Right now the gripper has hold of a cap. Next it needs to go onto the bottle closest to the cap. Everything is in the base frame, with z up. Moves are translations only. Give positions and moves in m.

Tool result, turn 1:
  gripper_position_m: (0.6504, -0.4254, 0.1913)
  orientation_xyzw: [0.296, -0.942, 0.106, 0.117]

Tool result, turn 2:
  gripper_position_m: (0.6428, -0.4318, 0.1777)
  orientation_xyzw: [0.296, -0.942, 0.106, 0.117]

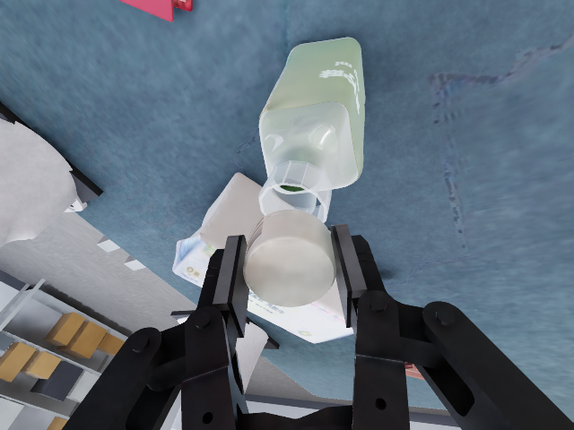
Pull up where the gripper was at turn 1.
(0.6504, -0.4254, 0.1913)
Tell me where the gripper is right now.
(0.6428, -0.4318, 0.1777)
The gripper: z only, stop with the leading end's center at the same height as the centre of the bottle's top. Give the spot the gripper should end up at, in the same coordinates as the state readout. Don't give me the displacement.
(0.6428, -0.4318, 0.1634)
